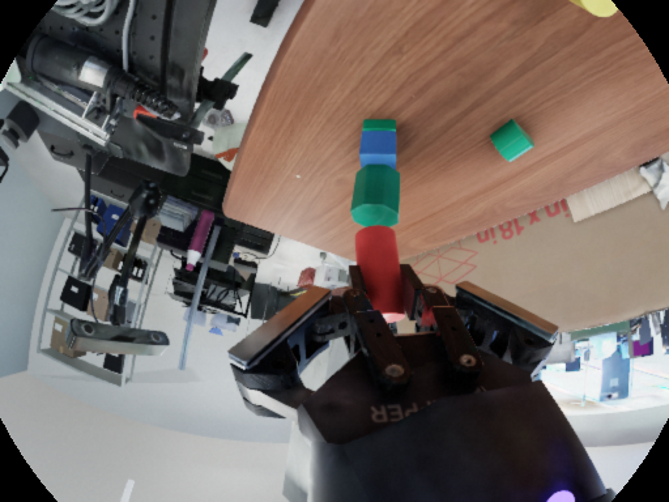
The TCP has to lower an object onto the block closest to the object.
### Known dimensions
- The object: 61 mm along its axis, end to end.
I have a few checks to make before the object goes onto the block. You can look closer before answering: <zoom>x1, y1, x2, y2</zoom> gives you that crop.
<zoom>300, 180, 470, 350</zoom>
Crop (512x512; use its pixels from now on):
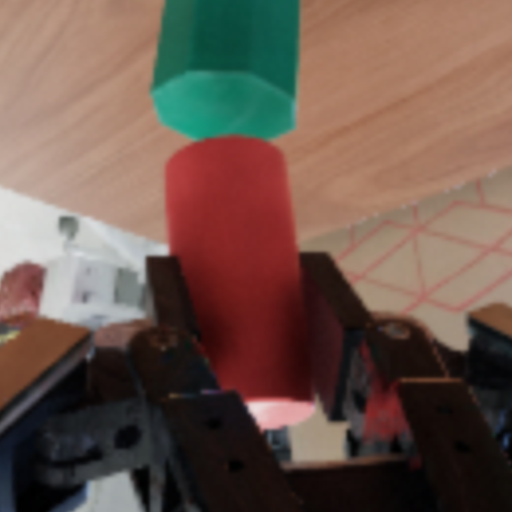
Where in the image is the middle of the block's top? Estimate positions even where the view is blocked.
[224, 113]
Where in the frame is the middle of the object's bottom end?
[225, 168]
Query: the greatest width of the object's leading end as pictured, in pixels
123 px
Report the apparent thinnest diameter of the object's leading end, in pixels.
64 px
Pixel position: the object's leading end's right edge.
[286, 165]
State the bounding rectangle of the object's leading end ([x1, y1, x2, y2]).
[163, 133, 286, 198]
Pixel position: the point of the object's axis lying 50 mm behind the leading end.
[242, 369]
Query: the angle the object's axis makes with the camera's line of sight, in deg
59 degrees
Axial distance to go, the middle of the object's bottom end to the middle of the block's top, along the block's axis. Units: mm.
20 mm
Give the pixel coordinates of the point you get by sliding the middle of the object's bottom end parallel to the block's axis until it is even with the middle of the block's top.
[231, 98]
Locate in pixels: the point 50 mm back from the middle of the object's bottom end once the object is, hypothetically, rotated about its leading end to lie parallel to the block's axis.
[204, 373]
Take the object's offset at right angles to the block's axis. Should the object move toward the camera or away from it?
away
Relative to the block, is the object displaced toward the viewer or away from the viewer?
Toward the viewer
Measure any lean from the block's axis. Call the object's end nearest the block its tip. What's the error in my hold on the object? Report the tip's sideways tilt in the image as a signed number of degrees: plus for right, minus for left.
-9°
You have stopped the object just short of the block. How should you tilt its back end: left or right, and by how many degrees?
Left, 9°
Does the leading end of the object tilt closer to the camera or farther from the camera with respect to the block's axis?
farther
